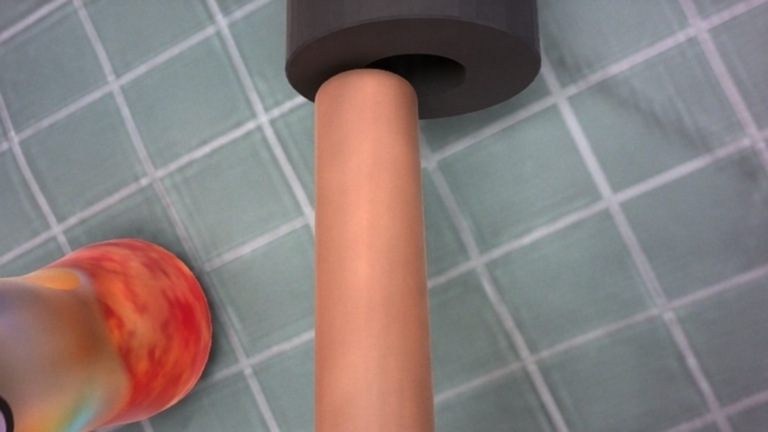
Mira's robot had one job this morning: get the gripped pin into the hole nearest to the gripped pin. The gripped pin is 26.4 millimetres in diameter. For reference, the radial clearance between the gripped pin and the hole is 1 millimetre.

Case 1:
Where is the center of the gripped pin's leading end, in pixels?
(365, 90)
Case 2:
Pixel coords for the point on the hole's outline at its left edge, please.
(357, 78)
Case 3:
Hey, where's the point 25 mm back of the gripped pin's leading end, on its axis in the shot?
(368, 179)
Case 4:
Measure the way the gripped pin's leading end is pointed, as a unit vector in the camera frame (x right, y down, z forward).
[-0.03, -0.93, 0.36]
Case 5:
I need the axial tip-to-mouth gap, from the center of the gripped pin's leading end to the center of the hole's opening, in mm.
2.8
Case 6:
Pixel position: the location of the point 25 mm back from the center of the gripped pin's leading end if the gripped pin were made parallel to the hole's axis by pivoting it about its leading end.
(366, 184)
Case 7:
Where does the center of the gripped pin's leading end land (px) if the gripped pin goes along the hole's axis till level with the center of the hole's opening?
(365, 80)
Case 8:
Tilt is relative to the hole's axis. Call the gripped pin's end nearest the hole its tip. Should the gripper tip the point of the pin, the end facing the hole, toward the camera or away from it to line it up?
Toward the camera
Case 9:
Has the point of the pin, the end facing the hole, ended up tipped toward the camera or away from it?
Away from it
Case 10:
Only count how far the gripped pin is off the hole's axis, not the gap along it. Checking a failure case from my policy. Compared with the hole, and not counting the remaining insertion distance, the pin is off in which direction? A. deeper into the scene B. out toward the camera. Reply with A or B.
A
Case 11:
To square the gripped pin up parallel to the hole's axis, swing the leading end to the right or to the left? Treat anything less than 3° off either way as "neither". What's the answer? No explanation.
neither
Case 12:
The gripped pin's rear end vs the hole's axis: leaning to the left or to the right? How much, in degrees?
1.2° right
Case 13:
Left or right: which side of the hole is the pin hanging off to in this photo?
left
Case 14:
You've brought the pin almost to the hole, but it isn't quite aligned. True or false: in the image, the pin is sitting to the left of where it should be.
True
